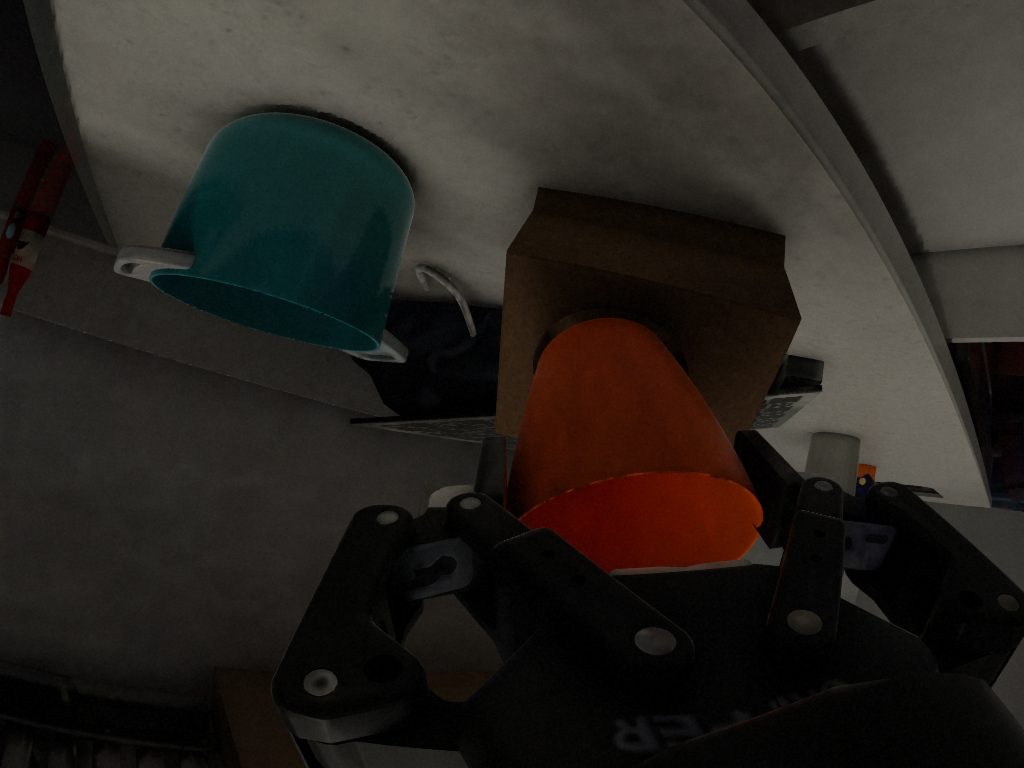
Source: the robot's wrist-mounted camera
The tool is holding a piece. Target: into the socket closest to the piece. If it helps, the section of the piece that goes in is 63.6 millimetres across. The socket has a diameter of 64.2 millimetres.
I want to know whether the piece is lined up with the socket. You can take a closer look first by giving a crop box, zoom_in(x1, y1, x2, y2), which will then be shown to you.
zoom_in(400, 230, 870, 700)
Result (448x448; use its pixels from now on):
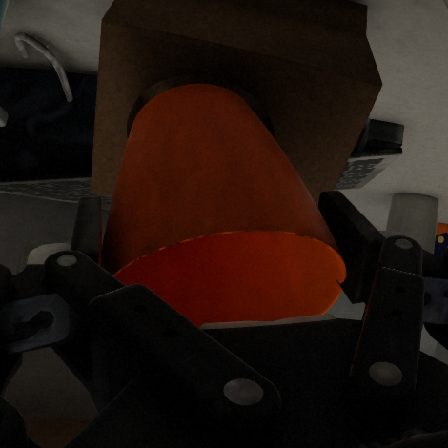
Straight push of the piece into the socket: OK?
No. Tilt the piece's rear end 16° left, pivoting on its leading end. Move the piece 3 mm right and 9 mm away from the camera. Then guide it straight in.
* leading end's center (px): [193, 132]
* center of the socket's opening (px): [199, 139]
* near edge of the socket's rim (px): [213, 77]
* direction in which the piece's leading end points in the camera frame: [0.00, -0.68, 0.73]
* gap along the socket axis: 7 mm
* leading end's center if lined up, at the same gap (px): [197, 150]
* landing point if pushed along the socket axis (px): [195, 122]
